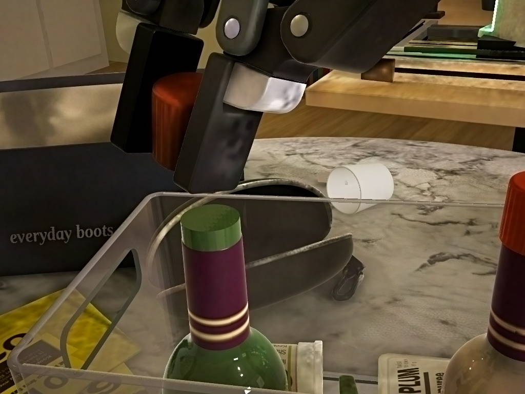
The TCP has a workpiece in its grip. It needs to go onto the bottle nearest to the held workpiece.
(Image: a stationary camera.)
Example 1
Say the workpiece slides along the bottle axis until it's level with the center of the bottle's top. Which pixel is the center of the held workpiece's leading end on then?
[200, 233]

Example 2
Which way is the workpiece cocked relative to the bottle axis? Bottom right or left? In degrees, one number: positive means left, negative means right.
6

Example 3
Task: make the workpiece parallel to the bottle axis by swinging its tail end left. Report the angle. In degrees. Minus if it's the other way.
6

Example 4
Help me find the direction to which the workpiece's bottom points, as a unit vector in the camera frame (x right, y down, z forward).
[-0.10, 0.82, 0.56]

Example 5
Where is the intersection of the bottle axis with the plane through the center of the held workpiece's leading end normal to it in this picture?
[203, 140]

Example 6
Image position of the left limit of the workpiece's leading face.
[152, 153]

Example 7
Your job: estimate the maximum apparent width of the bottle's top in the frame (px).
60 px

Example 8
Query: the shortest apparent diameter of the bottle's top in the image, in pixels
27 px

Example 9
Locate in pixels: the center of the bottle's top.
[210, 217]

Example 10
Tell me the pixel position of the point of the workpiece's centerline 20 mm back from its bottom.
[193, 93]

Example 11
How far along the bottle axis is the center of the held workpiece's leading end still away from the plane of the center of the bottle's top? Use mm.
28 mm

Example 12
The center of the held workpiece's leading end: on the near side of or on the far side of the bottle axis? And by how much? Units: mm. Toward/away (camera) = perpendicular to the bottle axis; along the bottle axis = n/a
Near side, 11 mm

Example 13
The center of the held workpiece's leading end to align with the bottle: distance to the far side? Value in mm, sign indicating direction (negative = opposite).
11

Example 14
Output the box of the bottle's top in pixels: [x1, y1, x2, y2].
[180, 204, 239, 231]

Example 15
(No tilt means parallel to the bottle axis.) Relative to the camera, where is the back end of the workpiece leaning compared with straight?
Toward the camera

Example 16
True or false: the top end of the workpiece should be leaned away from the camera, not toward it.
True

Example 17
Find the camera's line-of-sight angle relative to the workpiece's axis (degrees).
59°

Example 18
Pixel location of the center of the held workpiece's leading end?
[192, 153]
